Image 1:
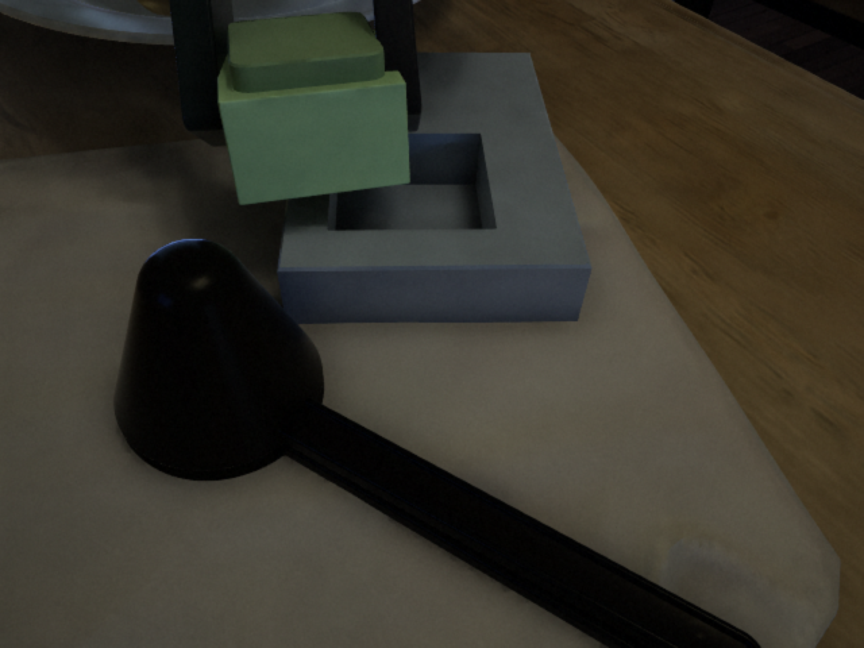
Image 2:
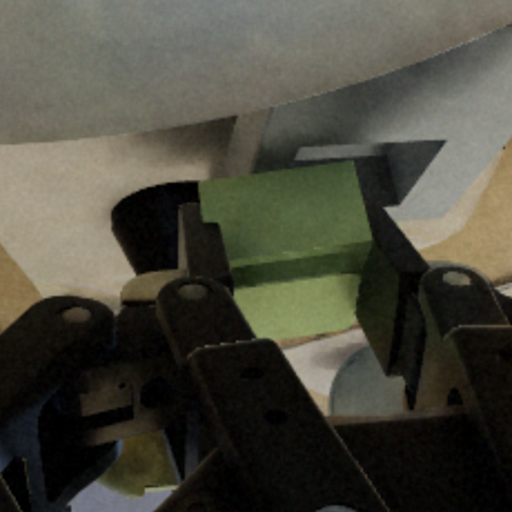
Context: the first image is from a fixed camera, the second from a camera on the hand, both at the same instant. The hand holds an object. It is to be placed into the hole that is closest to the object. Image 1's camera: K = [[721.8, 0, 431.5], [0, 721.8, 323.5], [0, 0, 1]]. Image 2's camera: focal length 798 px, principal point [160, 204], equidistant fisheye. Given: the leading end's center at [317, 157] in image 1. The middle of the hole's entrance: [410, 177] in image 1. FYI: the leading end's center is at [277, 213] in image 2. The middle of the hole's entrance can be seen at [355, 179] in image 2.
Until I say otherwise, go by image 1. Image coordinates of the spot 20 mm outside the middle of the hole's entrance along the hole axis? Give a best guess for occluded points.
[411, 91]
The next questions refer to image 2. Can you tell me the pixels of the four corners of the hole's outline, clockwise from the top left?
[299, 147], [448, 139], [399, 205], [270, 215]
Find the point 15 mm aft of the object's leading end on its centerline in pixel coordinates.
[287, 273]
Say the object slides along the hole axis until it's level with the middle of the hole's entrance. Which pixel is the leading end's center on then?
[272, 188]
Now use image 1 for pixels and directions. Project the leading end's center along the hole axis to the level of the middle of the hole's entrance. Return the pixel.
[319, 182]
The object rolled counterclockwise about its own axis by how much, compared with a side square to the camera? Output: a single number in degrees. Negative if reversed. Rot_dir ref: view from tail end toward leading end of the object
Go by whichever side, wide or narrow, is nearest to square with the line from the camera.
+3
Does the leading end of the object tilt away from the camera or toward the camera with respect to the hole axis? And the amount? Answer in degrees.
Toward, 10 deg
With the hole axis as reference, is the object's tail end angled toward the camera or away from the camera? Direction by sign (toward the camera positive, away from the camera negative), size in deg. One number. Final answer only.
-10
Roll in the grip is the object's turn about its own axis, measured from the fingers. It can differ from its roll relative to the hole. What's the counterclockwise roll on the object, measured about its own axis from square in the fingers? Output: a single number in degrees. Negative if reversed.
+9
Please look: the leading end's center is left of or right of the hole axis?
Left
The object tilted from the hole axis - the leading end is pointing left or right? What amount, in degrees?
Right, 2 deg
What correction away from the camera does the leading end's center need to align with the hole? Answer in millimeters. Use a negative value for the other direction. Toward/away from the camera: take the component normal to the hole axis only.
+0.8
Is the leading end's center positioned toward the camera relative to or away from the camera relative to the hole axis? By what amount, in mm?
Toward, 0.8 mm
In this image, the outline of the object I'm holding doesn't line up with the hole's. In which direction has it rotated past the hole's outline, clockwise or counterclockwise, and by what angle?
Counterclockwise, 10°.
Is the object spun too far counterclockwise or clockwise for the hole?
Counterclockwise
